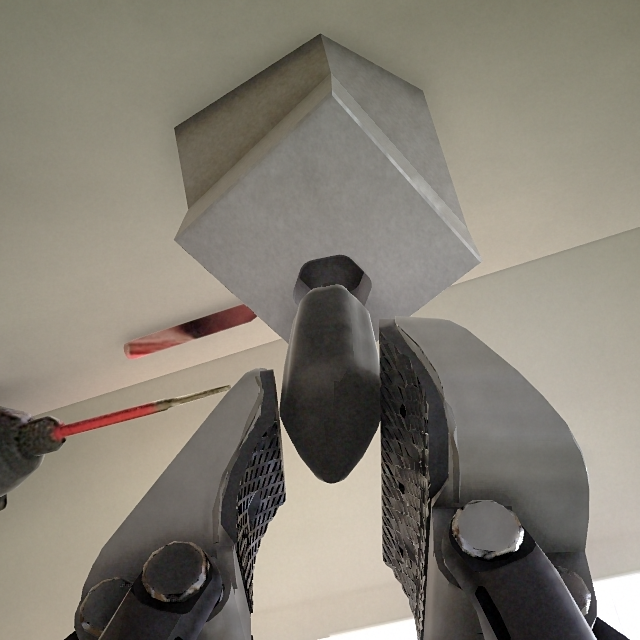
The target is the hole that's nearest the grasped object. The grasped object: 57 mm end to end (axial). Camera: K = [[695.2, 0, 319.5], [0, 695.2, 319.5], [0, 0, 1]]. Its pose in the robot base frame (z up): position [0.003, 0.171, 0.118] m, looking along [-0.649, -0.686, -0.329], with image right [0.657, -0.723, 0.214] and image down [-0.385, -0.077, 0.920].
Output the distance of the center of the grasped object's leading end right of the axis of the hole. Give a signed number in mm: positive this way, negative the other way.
-0.3
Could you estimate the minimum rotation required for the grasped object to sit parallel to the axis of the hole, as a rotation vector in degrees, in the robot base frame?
[-3, 4, -1]
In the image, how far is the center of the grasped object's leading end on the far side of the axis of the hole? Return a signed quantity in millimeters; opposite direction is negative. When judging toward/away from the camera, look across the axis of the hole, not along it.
-3.0
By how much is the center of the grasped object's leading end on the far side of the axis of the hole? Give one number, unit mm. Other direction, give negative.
-3.0
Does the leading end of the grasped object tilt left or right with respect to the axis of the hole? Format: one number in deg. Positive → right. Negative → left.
0
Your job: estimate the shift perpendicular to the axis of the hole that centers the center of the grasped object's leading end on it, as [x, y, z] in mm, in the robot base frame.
[-1.7, -1.5, 2.0]
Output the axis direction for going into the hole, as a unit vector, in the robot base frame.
[-0.37, -0.56, -0.74]
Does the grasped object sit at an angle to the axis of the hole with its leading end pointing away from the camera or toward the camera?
toward
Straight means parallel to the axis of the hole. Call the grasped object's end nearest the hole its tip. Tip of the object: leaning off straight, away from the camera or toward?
Toward
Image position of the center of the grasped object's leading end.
(330, 291)
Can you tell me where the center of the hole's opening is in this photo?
(331, 290)
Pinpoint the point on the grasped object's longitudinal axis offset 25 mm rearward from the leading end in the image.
(331, 357)
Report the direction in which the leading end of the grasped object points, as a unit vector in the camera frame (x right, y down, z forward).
[0.01, -0.57, 0.83]
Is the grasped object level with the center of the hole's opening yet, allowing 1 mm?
no
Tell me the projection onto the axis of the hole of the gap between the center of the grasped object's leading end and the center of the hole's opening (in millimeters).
6.6
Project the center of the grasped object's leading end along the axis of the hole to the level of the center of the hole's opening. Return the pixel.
(330, 279)
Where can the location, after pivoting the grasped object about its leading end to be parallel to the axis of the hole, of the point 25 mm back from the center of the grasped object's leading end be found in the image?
(331, 348)
